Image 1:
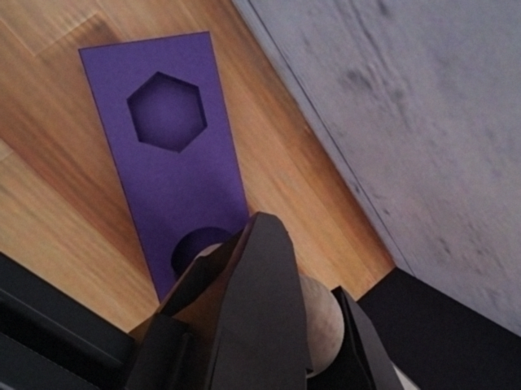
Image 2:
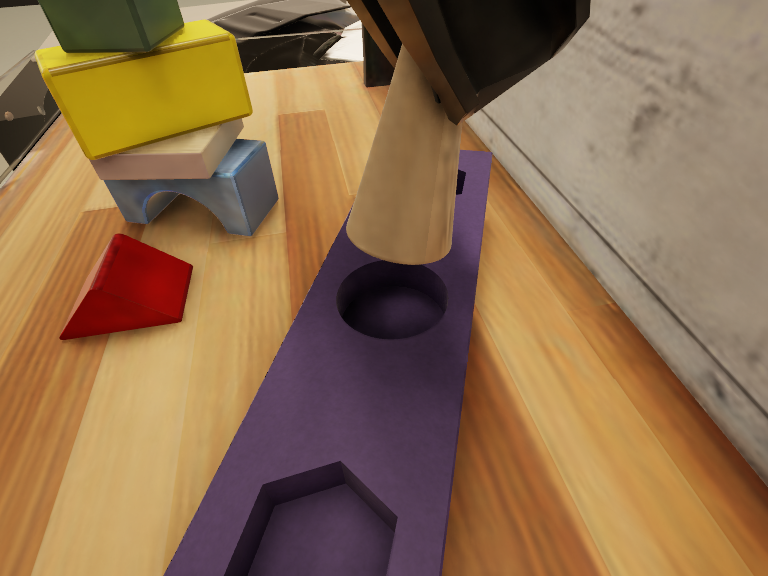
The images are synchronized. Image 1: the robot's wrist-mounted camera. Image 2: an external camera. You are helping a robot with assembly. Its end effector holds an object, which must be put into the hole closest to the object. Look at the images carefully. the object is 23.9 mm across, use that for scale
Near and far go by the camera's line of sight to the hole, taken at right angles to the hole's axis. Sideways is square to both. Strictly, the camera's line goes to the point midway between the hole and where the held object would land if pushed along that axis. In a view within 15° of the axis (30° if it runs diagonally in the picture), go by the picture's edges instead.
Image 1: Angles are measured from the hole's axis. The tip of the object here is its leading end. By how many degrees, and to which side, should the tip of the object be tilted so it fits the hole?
10° to the right
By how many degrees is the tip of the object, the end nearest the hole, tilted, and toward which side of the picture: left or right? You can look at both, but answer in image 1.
10° to the left
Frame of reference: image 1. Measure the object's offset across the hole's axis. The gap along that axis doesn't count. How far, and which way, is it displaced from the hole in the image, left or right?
1.9 mm right
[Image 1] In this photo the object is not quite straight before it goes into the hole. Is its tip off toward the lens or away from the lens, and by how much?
Away from the lens, 10°
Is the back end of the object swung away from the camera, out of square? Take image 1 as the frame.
No
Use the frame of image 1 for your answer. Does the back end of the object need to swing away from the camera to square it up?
Yes
